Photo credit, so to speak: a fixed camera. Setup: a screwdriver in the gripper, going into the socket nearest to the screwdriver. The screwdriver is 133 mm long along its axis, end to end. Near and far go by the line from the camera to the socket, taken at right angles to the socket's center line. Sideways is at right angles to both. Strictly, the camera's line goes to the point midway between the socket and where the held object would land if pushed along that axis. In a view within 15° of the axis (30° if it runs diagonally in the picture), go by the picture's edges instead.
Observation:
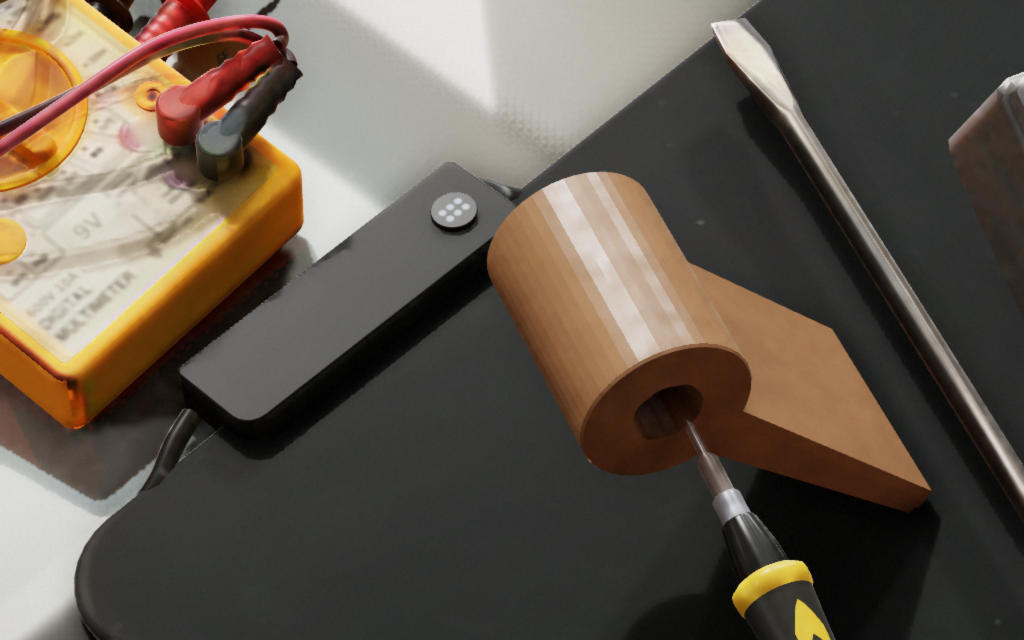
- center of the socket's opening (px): (667, 412)
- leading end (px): (685, 418)
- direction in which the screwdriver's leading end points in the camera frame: [-0.39, -0.81, 0.44]
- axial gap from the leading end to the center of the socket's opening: 0.9 mm
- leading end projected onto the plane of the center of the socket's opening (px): (683, 415)
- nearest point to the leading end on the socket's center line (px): (669, 416)
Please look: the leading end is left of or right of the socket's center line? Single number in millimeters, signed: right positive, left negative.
2.2
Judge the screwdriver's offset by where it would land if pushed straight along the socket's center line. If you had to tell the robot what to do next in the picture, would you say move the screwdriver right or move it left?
I'd say move it left.
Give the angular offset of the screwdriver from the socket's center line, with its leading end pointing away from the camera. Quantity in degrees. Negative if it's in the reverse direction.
-11.4
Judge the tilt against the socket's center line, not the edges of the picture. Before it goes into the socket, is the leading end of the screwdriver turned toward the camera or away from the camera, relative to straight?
toward
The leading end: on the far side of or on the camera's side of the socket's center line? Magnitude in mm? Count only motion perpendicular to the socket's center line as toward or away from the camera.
far side, 3.2 mm
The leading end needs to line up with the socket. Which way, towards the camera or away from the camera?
towards
